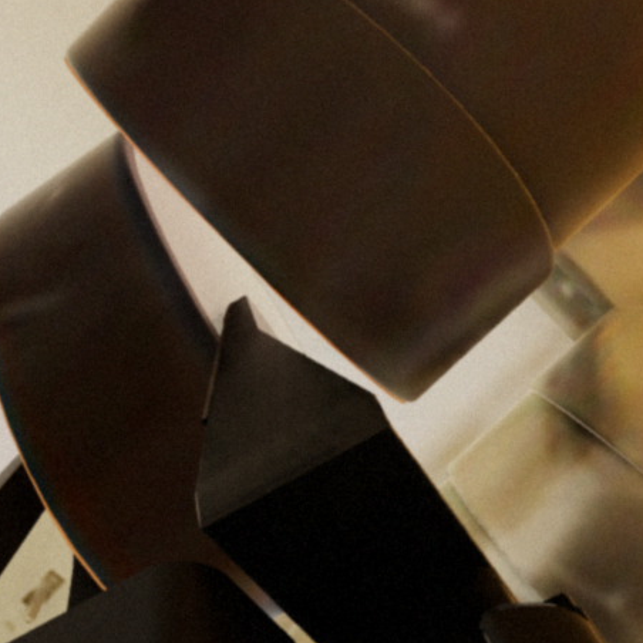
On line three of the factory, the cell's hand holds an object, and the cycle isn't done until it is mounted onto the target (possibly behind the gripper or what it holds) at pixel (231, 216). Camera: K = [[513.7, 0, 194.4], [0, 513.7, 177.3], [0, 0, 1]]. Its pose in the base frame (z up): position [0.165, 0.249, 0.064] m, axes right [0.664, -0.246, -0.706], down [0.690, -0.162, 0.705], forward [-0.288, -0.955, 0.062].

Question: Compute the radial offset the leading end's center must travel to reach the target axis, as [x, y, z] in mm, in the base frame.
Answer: [-22.5, 7.9, 0.0]
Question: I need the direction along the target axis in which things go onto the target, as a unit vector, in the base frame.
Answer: [0.00, 0.00, -1.00]
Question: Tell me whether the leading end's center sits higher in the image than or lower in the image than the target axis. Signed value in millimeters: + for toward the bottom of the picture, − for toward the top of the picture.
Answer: 23
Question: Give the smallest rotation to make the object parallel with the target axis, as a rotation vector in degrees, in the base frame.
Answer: [1, 11, 0]
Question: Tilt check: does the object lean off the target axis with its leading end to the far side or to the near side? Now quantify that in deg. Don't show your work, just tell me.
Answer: 0.1 degrees to the near side
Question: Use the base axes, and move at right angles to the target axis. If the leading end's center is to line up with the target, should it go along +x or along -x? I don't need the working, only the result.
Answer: -x
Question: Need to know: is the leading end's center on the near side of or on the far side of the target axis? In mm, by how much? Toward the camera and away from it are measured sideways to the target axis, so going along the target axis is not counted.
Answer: Unclear from this view: probably between 3 mm to the far side and 21 mm to the far side. A closer look or another angle would help.
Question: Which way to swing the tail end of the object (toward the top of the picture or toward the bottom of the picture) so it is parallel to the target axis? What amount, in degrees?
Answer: 11.1 degrees down
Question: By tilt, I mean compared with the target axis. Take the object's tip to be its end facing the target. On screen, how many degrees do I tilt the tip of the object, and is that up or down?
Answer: 11.1°, up
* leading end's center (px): (251, 306)
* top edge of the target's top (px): (87, 69)
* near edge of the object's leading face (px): (228, 367)
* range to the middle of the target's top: 15.5 cm
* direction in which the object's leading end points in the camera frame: [0.82, -0.56, -0.10]
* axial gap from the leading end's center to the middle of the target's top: 15 mm
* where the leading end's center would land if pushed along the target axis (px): (286, 271)
